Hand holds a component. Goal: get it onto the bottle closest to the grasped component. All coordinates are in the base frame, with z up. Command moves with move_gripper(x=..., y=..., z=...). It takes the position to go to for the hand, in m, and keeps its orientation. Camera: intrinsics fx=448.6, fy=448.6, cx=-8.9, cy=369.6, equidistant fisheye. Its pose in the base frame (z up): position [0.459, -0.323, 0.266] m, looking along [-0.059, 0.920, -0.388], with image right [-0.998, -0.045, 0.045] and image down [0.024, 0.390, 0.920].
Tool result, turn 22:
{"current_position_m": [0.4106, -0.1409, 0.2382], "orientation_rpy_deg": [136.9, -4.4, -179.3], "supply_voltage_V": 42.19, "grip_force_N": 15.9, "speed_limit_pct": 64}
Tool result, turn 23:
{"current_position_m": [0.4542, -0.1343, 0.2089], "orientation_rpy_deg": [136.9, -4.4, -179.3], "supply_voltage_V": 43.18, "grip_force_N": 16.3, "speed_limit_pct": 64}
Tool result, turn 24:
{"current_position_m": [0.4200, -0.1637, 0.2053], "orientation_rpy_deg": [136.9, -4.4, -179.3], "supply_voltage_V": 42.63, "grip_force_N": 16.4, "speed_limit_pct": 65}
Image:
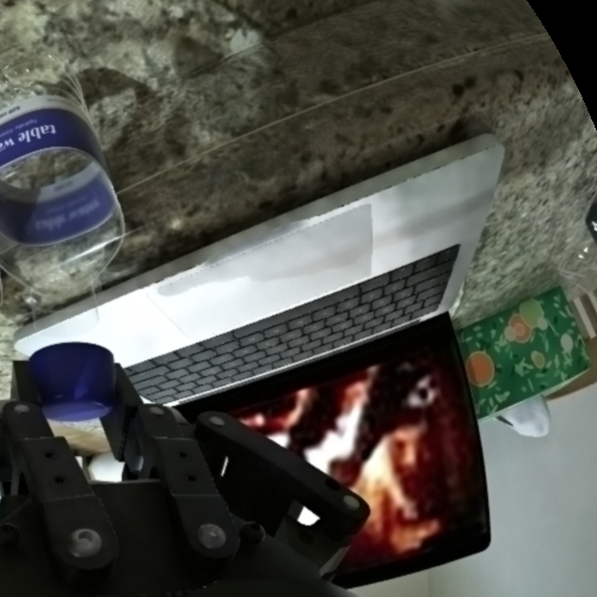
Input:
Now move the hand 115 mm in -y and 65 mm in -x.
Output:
move_gripper(x=0.3550, y=-0.2787, z=0.2053)
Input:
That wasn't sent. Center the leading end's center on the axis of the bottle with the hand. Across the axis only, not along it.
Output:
move_gripper(x=0.4195, y=-0.1617, z=0.2053)
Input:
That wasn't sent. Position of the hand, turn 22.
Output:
[0.4106, -0.1409, 0.2382]
